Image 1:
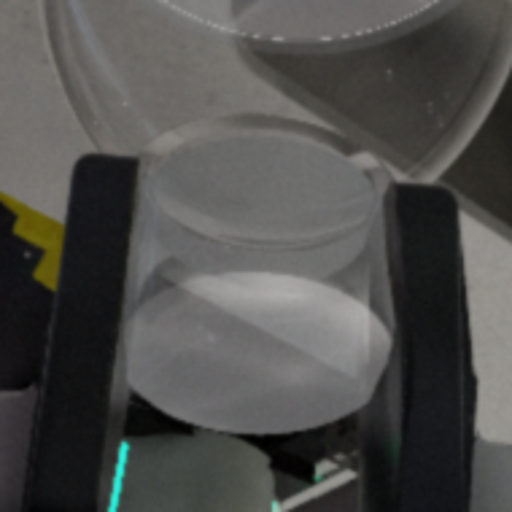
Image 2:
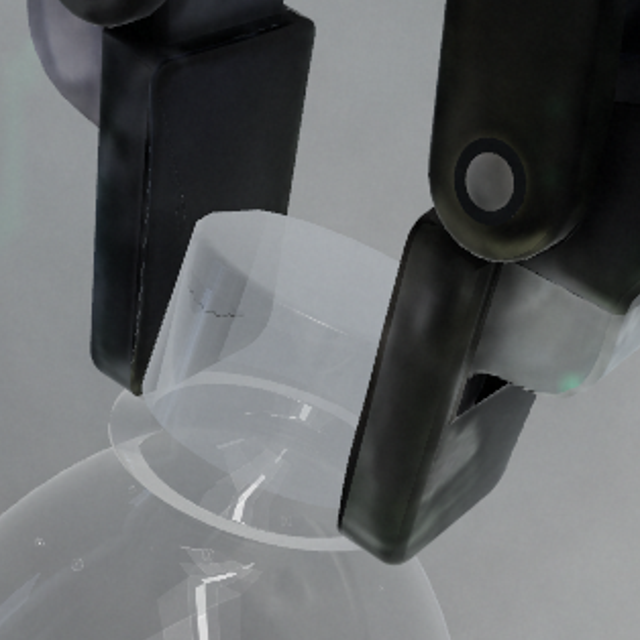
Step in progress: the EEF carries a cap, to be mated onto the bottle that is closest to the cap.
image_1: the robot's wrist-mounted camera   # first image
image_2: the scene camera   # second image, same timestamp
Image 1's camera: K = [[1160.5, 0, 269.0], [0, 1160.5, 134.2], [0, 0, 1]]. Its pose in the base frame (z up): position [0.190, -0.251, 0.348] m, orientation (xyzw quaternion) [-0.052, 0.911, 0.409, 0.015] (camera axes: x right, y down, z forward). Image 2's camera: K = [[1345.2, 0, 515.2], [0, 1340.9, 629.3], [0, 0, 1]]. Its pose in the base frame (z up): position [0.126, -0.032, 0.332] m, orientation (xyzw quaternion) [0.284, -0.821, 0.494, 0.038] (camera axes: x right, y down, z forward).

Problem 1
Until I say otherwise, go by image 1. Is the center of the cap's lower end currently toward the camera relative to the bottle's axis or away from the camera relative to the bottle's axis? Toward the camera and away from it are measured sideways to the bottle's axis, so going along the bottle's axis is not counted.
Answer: Toward
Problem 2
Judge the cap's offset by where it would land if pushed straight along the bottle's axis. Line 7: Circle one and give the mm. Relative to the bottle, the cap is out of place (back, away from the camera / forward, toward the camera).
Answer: Forward, toward the camera, 0.8 mm
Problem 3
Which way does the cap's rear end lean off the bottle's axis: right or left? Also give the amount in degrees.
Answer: Right, 2.9°
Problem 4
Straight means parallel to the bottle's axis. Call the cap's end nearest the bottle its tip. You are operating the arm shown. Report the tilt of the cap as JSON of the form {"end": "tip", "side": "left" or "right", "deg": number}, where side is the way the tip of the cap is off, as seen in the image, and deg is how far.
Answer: {"end": "tip", "side": "left", "deg": 2.9}
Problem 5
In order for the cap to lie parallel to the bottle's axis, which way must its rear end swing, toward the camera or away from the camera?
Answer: Away
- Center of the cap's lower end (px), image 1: (259, 230)
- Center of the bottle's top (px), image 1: (258, 223)
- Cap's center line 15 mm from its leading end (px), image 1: (256, 337)
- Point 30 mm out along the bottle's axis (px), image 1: (235, 466)
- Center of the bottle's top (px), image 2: (274, 445)
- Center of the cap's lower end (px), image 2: (283, 430)
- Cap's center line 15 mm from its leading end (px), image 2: (334, 301)
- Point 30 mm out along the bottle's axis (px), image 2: (355, 169)
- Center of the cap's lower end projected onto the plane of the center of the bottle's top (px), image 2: (279, 444)
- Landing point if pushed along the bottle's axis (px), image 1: (260, 219)
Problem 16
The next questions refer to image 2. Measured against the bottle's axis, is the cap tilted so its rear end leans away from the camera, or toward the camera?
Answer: Away
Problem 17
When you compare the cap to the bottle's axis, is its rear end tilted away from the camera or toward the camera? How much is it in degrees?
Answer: Away, 2.8°
